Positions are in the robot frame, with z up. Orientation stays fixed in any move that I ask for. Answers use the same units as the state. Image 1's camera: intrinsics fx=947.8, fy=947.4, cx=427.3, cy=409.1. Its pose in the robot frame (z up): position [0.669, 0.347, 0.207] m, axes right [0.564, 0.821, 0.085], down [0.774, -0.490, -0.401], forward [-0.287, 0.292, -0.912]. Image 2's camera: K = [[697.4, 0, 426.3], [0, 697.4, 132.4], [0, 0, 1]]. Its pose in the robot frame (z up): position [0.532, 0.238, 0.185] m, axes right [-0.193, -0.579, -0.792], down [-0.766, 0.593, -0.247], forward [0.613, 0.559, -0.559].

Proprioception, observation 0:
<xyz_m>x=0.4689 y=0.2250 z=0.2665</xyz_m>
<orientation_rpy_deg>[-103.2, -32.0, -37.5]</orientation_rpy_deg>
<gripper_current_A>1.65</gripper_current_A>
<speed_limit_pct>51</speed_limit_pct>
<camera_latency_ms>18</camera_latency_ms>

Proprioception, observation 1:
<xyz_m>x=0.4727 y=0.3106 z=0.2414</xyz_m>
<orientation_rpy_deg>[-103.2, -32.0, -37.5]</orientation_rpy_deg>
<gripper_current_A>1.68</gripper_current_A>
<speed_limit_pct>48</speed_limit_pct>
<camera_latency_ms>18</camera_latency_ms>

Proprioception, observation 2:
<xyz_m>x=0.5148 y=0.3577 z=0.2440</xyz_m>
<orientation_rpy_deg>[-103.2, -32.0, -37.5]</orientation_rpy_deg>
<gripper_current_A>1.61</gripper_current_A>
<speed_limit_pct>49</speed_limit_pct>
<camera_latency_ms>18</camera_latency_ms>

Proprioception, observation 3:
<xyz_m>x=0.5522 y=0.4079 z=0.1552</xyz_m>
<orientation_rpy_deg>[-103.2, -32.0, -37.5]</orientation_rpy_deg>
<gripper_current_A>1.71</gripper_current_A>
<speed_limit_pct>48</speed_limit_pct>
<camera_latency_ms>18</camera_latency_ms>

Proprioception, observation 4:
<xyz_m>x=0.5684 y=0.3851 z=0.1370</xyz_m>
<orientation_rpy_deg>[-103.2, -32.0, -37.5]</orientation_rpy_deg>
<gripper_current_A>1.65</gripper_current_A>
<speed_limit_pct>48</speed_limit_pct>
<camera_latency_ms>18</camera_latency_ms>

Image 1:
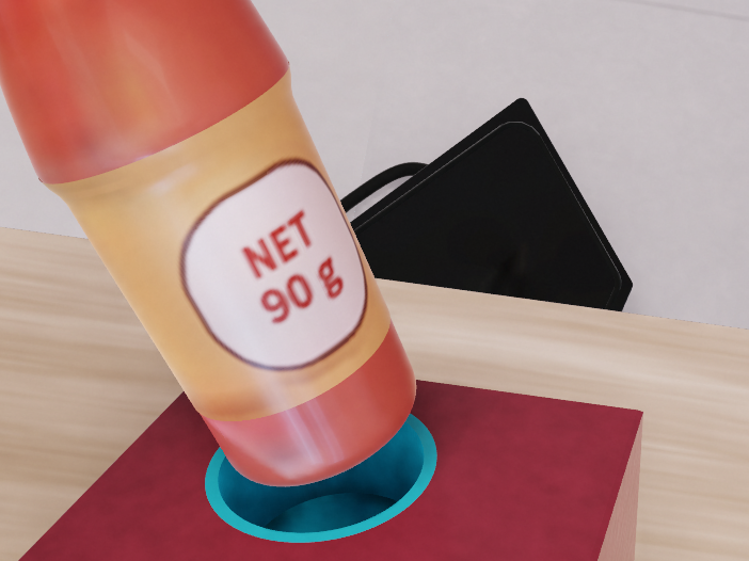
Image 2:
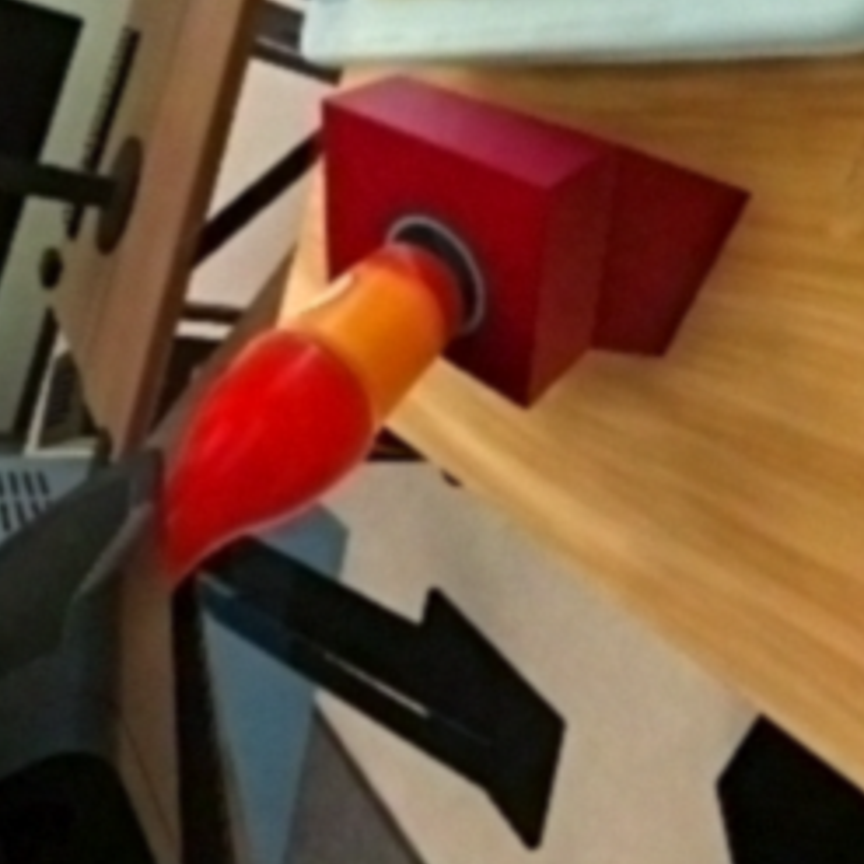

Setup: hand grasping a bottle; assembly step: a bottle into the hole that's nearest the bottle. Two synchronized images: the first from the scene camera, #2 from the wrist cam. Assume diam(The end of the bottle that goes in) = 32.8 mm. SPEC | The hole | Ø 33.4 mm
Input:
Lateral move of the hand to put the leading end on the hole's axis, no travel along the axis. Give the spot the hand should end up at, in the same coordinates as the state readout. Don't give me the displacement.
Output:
x=0.5686 y=0.3825 z=0.1376
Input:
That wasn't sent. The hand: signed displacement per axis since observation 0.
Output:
x=0.0995 y=0.1601 z=-0.1295
